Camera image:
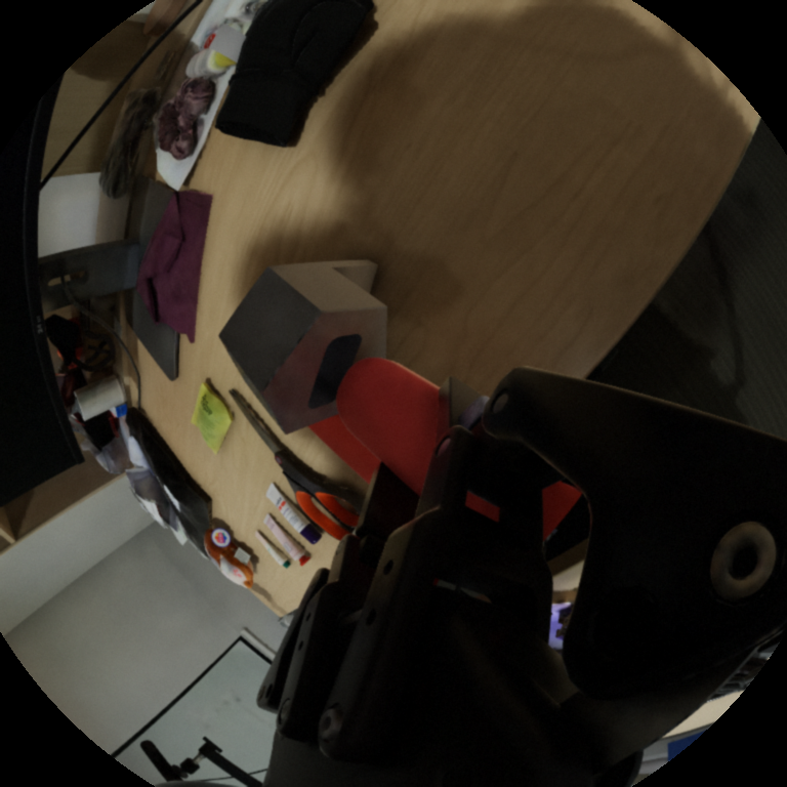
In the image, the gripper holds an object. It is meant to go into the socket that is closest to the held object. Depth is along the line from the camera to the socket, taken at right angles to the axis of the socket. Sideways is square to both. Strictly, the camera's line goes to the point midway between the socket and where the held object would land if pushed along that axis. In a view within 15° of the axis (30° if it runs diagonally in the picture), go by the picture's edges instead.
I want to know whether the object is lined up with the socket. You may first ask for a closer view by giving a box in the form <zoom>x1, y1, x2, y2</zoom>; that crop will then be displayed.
<zoom>270, 240, 630, 600</zoom>
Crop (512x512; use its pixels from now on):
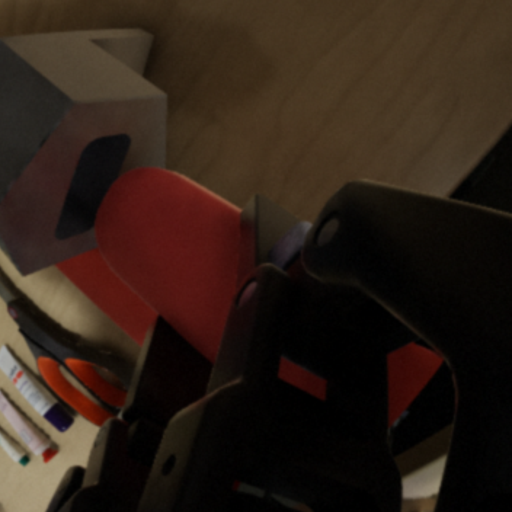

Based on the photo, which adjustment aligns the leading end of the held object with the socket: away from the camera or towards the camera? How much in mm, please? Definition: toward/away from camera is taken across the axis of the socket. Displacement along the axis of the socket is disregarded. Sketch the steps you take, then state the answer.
Leading end at (115, 198), socket at (91, 189)
Gap along the axis ≈ 2.7 mm
Pushed straight in, it lands at (109, 193)
Its miss has a component of 15.8 px away from the camera
Scale that way ≈ 1.58 px/mm
Offset = 15.8 / 1.58 = 10.0 mm
=> Towards, 10.0 mm

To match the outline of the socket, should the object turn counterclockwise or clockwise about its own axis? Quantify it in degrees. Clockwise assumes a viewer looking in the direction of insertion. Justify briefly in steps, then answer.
Across its leading end, its midline runs from (101, 223) to (129, 172)
Matched to the socket, that would run from (107, 222) to (123, 172)
So it's rolled about 20° clockwise
=> Counterclockwise, 20°

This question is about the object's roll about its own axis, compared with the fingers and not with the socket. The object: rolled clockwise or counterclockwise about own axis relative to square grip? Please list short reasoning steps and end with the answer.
Across its leading end, its midline runs from (101, 223) to (129, 172)
Square in the fingers, that would run from (105, 223) to (126, 171)
So it's rolled about 11° clockwise
=> Clockwise

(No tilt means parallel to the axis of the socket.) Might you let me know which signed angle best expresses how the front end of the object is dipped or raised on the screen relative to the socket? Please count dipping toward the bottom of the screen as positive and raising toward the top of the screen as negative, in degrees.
+5°

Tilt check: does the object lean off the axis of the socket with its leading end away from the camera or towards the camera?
Away

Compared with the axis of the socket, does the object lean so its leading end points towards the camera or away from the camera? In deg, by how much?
Away, 3°

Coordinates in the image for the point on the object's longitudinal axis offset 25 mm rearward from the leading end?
(172, 242)

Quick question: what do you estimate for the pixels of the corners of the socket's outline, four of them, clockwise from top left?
(85, 139), (135, 131), (97, 227), (51, 244)

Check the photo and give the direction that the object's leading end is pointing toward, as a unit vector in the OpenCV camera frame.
[-0.74, -0.54, 0.39]

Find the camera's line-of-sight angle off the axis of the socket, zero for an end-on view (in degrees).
59°
